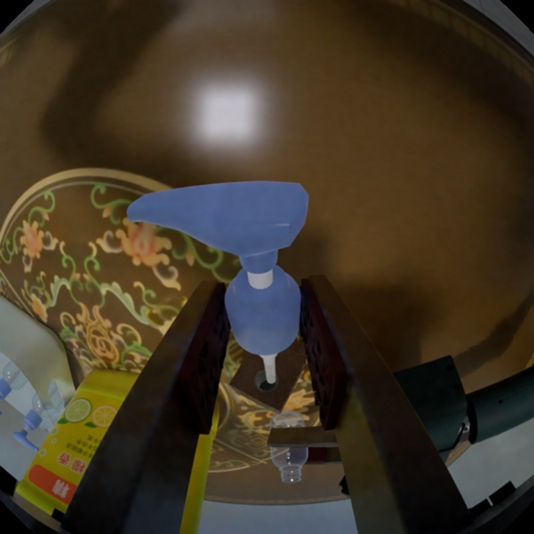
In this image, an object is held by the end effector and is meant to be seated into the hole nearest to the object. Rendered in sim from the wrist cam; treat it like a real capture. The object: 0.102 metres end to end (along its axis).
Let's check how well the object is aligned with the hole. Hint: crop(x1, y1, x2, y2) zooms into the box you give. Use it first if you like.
crop(230, 320, 330, 420)
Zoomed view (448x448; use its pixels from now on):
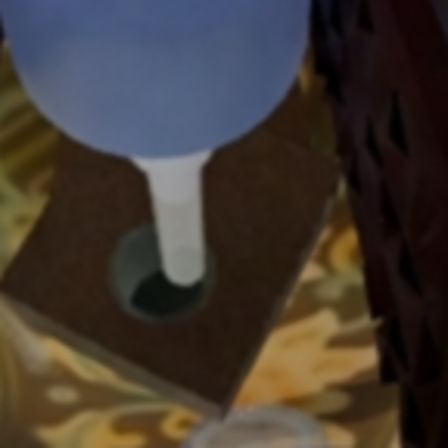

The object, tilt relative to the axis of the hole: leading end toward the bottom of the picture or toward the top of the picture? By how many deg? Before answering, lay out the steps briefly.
Leading end at (184, 265)
50 mm back along its center line: (163, 71)
If it were straight, that would be at (164, 122)
The difference has a component of 52.0 px toward the top of the picture
At about 12.56 px/mm, that's 52.0 / 12.56 = 4.1 mm
Its back end leans asin(4.1 / 50) = 5° that way, so its leading end points toward the bottom of the picture
Answer: 5° down

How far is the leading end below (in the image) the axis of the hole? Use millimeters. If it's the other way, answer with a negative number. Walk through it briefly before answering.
Leading end at (184, 265), hole at (161, 272)
Gap along the axis ≈ 0.7 mm
Pushed straight in, it lands at (184, 267)
Its miss has a component of 4.9 px toward the top of the picture
Scale that way ≈ 8.27 px/mm
Offset = 4.9 / 8.27 = 0.6 mm
Answer: -0.6
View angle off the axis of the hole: 12°
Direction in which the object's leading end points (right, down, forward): [0.05, 0.68, 0.73]
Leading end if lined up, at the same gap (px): (161, 270)
